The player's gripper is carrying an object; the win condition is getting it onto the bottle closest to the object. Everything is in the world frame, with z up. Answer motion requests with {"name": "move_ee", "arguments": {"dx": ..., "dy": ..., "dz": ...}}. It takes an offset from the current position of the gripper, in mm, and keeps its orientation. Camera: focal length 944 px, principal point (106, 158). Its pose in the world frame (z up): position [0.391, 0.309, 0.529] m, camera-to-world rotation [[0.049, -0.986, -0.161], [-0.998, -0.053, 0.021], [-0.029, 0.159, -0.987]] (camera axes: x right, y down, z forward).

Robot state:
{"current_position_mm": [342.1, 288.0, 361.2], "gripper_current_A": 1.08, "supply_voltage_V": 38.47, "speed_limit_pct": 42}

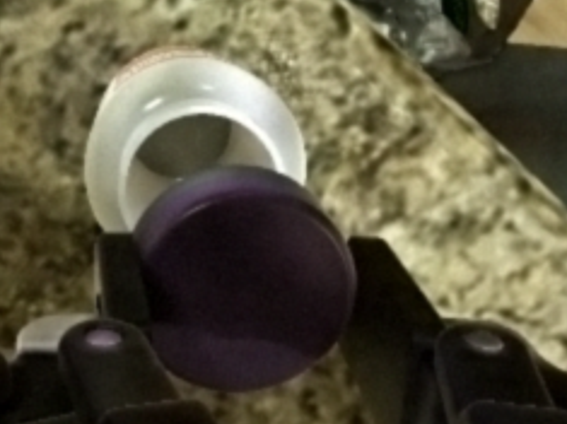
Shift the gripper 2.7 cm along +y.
{"name": "move_ee", "arguments": {"dx": 0.0, "dy": 27.0, "dz": 0.0}}

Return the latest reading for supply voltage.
38.47 V
